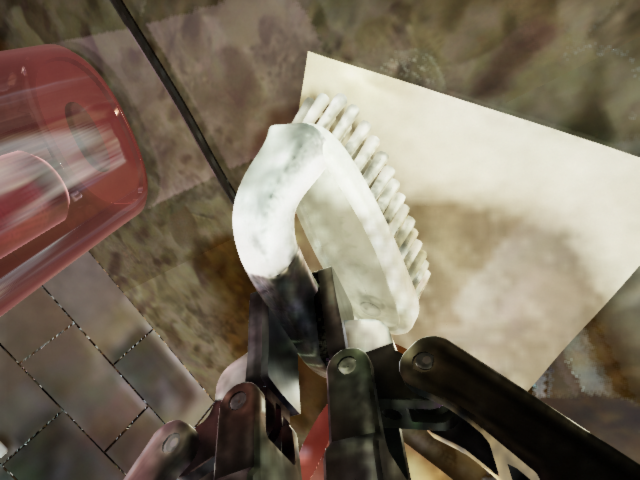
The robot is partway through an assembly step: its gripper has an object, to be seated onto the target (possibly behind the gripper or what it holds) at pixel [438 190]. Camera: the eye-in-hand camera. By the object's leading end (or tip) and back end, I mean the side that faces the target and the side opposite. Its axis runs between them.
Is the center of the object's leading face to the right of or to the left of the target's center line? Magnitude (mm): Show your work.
Leading end at [371, 203], target at [438, 190]
Gap along the axis ≈ 25.1 mm
Pushed straight on, it lands at [390, 179]
Its miss has a component of 49.4 px to the left
Scale that way ≈ 2.18 px/mm
Offset = 49.4 / 2.18 = 22.7 mm
Answer: left, 22.7 mm
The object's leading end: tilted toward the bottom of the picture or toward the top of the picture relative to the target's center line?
up
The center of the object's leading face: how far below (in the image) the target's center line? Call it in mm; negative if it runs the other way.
-0.2
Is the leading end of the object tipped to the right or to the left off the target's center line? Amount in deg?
right, 5°
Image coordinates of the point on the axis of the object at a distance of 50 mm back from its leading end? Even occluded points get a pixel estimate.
[309, 294]
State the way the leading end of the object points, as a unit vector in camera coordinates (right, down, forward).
[0.51, -0.70, 0.50]
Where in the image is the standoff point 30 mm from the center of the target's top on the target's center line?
[420, 222]
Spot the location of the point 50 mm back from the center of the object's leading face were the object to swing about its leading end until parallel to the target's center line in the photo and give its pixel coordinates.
[317, 270]
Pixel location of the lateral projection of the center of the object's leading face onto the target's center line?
[423, 216]
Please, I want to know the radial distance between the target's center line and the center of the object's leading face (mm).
22.6 mm
